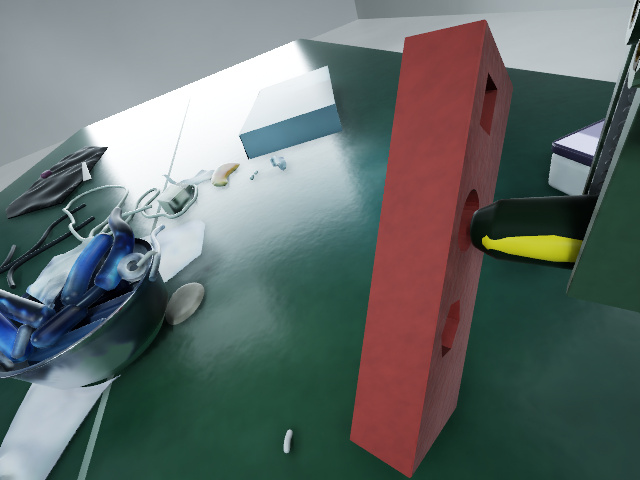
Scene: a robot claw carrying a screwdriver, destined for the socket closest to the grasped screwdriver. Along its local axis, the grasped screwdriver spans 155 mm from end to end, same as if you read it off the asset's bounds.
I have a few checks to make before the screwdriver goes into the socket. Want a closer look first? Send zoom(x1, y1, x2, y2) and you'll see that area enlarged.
zoom(400, 140, 610, 350)
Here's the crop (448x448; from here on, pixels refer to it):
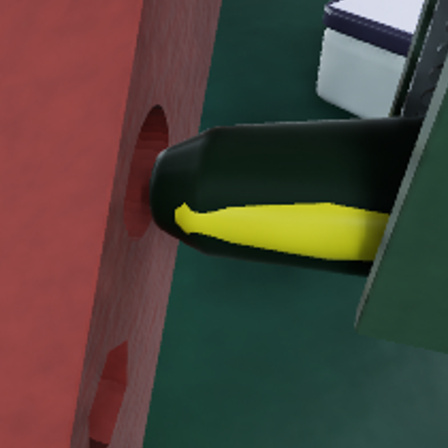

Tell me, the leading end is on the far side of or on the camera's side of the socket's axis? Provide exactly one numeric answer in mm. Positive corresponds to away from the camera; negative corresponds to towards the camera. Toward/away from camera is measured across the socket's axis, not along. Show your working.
Leading end at [153, 188], socket at [147, 174]
Gap along the axis ≈ 1.1 mm
Pushed straight in, it lands at [147, 188]
Its miss has a component of 1.8 px away from the camera
Scale that way ≈ 1.32 px/mm
Offset = 1.8 / 1.32 = 1.4 mm
So: +1.4

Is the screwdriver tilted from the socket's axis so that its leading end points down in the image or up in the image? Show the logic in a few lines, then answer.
Leading end at [153, 188]
30 mm back along its center line: [354, 197]
If it were straight, that would be at [352, 215]
The difference has a component of 18.3 px up in the image
At about 6.35 px/mm, that's 18.3 / 6.35 = 2.9 mm
Its tail end leans asin(2.9 / 30) = 6° that way, so its leading end points down in the image
So: down

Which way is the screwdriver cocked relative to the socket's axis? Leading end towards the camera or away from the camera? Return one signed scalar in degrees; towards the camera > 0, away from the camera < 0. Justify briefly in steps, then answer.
If it were straight, the screwdriver would be seen about 78° from end-on
It's seen about 74° from end-on
Its tail end leans 78 - 74 = 4° towards the camera, so its leading end points away from the camera
So: -4

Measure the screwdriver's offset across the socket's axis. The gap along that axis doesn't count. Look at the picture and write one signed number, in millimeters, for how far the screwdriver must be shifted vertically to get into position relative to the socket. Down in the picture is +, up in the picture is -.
-2.5 mm

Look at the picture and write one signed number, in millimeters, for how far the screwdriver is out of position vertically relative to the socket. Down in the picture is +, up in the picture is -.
+2.5 mm

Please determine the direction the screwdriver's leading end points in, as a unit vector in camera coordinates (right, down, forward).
[-0.75, -0.07, 0.66]

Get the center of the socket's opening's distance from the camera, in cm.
14.1 cm

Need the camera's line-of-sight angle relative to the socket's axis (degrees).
77
